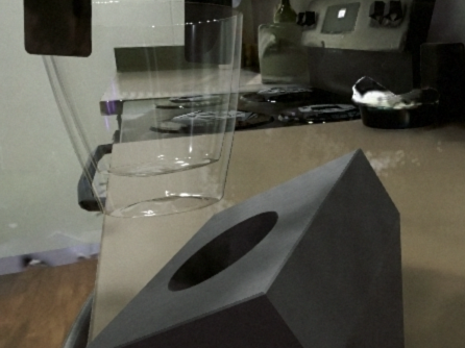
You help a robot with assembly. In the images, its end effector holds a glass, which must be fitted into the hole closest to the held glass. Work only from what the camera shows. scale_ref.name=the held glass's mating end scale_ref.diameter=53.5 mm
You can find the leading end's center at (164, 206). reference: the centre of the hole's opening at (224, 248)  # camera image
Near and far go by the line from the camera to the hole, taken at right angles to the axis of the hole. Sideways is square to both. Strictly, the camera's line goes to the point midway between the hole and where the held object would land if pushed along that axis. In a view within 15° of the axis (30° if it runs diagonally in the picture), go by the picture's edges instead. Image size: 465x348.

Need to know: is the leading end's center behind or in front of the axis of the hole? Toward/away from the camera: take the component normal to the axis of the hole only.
in front
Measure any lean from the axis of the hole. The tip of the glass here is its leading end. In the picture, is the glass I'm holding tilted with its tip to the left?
Yes
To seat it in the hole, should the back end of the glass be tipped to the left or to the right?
left
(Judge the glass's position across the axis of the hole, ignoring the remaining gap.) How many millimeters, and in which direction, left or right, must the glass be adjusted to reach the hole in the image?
9.1 mm, right
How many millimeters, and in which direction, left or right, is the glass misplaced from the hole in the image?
9.1 mm, left
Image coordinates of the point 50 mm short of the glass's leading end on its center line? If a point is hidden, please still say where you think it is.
(150, 83)
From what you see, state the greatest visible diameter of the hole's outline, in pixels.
132 px
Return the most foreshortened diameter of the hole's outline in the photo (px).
32 px
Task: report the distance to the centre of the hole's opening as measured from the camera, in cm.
27.0 cm
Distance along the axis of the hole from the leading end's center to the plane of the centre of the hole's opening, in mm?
29.5 mm
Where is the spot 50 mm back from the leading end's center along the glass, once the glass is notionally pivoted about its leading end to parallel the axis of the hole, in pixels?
(87, 101)
